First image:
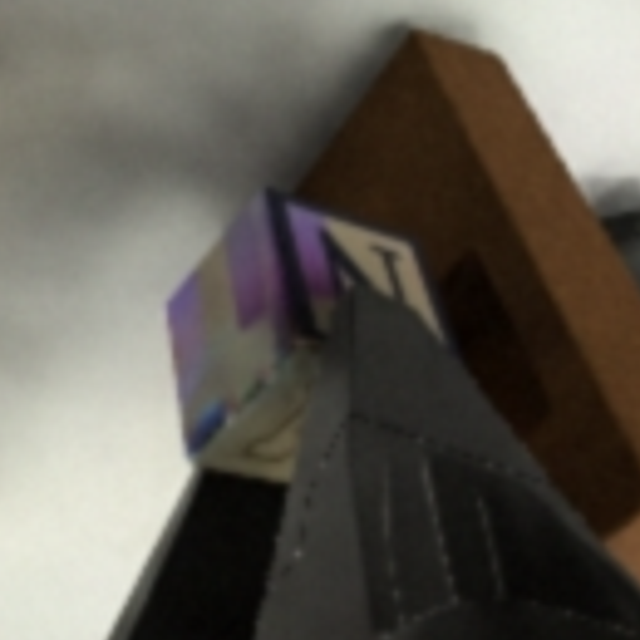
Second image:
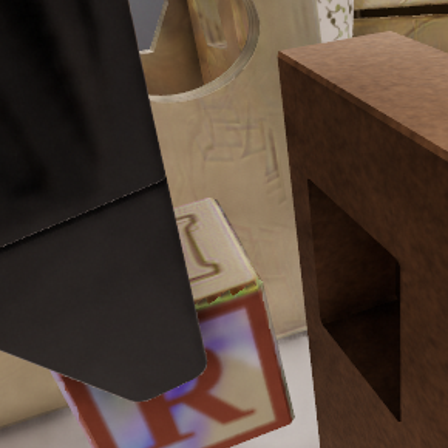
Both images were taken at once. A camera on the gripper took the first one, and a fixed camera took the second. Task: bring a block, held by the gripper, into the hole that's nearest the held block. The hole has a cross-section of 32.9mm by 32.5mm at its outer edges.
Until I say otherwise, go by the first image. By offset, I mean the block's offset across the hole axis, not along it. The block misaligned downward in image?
No

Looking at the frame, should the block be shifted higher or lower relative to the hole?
Lower

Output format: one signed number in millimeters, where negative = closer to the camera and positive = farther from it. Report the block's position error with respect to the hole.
-4

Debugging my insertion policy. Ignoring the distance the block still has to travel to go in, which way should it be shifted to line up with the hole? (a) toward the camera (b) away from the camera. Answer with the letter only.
b

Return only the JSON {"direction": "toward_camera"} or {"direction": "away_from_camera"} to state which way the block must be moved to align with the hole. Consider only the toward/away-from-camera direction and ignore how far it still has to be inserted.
{"direction": "away_from_camera"}

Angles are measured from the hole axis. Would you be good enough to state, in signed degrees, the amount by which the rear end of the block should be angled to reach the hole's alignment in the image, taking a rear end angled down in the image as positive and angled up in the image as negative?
+6°

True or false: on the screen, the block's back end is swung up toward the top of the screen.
True
